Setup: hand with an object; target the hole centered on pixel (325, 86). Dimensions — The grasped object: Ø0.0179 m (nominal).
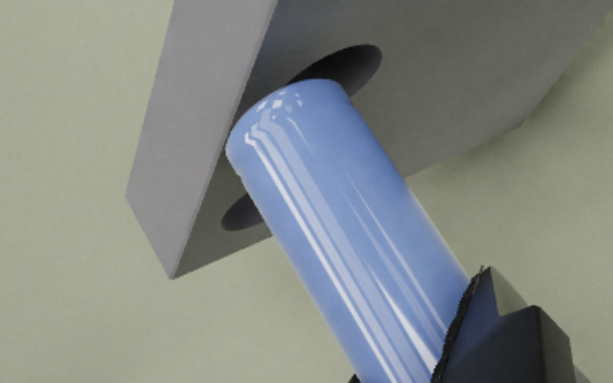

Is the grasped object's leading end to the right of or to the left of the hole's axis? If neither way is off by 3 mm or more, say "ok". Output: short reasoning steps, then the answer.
Leading end at (282, 117), hole at (325, 86)
Gap along the axis ≈ 5.8 mm
Pushed straight in, it lands at (262, 84)
Its miss has a component of 53.0 px to the left
Scale that way ≈ 7.06 px/mm
Offset = 53.0 / 7.06 = 7.5 mm
Answer: left
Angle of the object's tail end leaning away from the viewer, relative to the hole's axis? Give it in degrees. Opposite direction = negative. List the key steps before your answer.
If it were straight, the object would be seen about 68° from end-on
It's seen about 64° from end-on
Its tail end leans 68 - 64 = 4° toward the viewer, so its leading end points away from the viewer
Answer: -4
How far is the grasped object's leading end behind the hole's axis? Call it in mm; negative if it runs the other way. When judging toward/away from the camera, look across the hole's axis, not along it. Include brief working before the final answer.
Leading end at (282, 117), hole at (325, 86)
Gap along the axis ≈ 5.8 mm
Pushed straight in, it lands at (262, 84)
Its miss has a component of 35.1 px toward the viewer
Scale that way ≈ 2.73 px/mm
Offset = 35.1 / 2.73 = 12.9 mm
Answer: -12.9
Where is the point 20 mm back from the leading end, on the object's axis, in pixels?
(358, 237)
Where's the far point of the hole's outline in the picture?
(337, 106)
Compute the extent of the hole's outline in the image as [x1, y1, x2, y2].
[268, 44, 382, 125]
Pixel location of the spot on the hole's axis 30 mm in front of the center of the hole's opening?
(433, 254)
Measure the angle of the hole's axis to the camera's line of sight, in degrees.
68
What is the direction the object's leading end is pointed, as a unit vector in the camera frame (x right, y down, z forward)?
[-0.54, -0.76, 0.37]
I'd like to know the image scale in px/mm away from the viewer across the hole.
2.5
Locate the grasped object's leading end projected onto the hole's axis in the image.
(345, 116)
